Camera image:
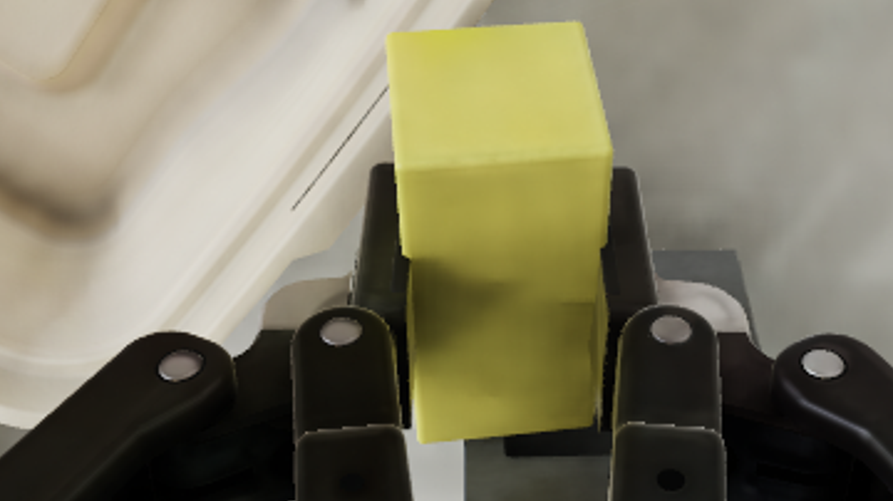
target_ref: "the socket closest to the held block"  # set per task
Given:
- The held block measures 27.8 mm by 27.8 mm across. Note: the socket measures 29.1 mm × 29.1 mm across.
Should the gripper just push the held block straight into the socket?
No. Tilt the held block's rear end 7° away from the camera, pivoting on its leading end. Turn it 5° clockwise, as seen from its rear end. Shift the held block 0.015 m right and 0.001 m towards the camera. Then push it straight in.
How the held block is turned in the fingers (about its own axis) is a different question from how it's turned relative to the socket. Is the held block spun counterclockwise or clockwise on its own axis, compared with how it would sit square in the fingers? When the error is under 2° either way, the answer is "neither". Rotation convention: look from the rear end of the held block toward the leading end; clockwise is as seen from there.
Counterclockwise
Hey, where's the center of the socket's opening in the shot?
(591,387)
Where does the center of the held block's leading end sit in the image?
(497,368)
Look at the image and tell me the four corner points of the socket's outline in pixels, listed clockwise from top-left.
(500,328), (668,325), (689,453), (504,457)
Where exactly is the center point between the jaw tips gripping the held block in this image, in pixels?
(500,215)
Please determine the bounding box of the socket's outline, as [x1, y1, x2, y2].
[500, 325, 689, 457]
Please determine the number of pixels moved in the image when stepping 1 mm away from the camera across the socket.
4.4
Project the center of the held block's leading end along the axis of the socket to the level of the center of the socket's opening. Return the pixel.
(497,378)
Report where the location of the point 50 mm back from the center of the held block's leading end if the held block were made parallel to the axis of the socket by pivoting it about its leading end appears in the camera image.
(500,118)
